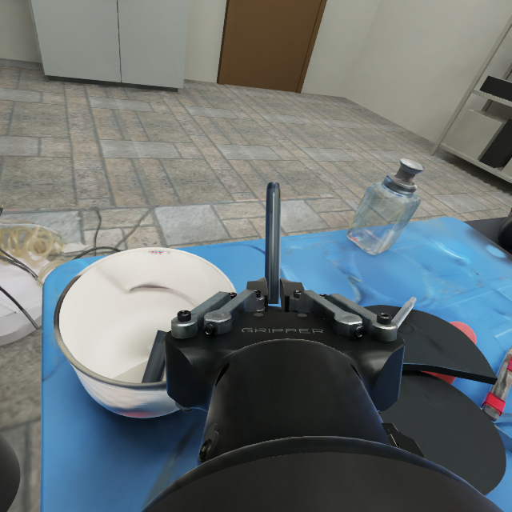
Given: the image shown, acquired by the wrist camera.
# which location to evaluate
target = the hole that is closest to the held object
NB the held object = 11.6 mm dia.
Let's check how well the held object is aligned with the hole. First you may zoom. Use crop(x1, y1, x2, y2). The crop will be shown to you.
crop(220, 230, 320, 330)
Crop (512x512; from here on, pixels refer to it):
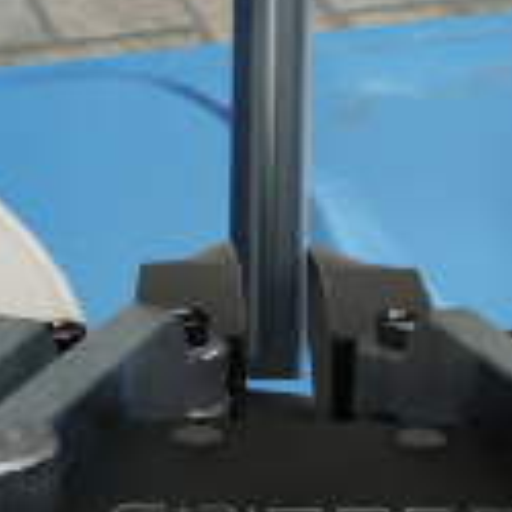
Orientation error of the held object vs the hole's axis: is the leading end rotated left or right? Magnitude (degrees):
Right, 8°
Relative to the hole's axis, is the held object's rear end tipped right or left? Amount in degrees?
Left, 8°
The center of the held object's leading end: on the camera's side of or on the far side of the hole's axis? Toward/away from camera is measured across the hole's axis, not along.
Far side
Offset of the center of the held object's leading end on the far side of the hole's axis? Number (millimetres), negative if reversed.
5.1
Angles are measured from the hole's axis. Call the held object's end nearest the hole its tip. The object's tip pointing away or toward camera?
toward
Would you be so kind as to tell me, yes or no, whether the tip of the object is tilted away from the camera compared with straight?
No
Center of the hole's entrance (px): [311, 423]
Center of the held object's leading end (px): [267, 377]
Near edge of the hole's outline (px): [309, 442]
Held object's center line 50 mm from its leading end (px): [271, 30]
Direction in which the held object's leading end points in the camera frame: [-0.02, 0.99, -0.10]
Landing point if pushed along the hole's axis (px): [263, 401]
